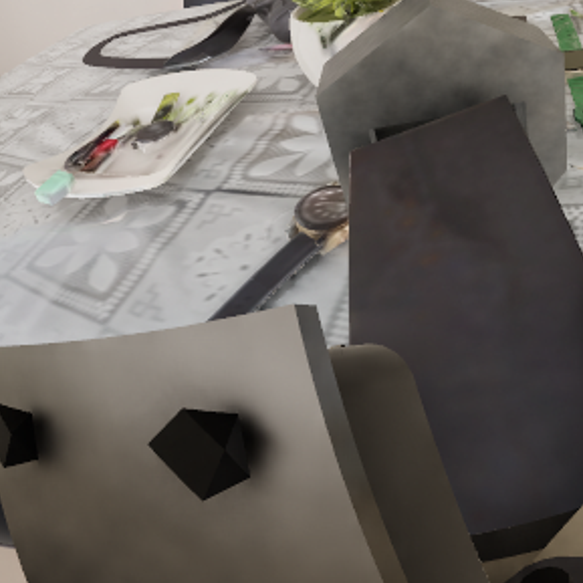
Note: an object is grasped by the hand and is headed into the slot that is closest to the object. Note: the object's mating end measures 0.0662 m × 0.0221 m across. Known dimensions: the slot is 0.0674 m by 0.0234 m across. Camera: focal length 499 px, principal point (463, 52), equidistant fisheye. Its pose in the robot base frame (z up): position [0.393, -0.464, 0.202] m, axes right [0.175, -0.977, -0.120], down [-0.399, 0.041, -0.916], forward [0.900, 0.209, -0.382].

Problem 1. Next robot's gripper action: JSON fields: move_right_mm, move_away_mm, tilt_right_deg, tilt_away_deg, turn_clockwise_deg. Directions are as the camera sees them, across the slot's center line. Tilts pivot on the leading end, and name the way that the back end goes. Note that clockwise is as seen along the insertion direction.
{"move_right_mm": 6.5, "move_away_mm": 7.7, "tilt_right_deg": 1, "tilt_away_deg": -5, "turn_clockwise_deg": 13}
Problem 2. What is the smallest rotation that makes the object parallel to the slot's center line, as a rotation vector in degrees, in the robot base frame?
[-2, 5, 1]
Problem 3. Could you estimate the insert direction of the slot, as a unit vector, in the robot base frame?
[0.94, 0.33, 0.00]
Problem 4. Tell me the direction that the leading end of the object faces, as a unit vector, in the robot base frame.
[0.94, 0.32, 0.09]
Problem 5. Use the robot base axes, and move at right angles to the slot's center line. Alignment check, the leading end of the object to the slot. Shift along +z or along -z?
-z
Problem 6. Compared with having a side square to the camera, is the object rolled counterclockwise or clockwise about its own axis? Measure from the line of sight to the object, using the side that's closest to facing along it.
Counterclockwise
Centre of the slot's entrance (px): (451, 139)
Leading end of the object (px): (435, 143)
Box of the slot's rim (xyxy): [368, 101, 528, 174]
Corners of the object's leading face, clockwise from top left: (349, 150), (505, 93), (520, 134), (372, 187)
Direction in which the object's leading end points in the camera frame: [-0.16, -0.45, 0.88]
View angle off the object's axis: 37°
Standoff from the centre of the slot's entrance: 12.5 mm
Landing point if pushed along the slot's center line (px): (432, 127)
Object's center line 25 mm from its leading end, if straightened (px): (443, 179)
